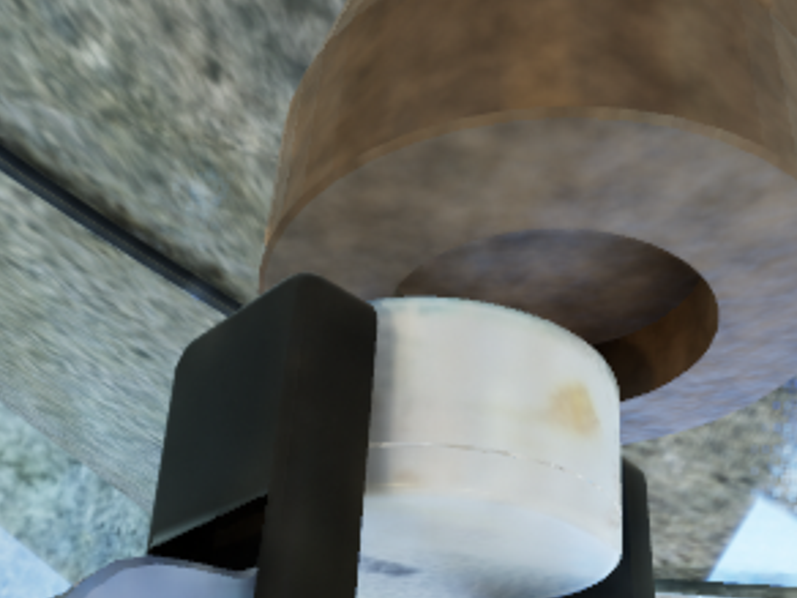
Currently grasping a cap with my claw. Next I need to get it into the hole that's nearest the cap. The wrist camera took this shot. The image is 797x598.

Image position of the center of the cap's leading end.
(437, 403)
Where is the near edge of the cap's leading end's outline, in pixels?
(423, 294)
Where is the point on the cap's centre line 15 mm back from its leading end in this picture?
(430, 527)
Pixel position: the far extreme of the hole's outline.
(538, 412)
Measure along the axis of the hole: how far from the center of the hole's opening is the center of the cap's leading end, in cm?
1.49 cm
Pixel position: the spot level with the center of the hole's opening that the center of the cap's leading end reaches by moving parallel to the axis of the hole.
(442, 294)
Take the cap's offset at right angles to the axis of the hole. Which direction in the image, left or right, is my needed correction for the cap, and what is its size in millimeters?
Right, 13.4 mm
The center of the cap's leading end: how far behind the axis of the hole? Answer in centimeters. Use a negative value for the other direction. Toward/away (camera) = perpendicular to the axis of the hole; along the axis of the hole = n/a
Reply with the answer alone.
-0.94
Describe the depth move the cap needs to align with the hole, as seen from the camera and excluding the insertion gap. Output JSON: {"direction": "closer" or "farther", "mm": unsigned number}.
{"direction": "farther", "mm": 9.4}
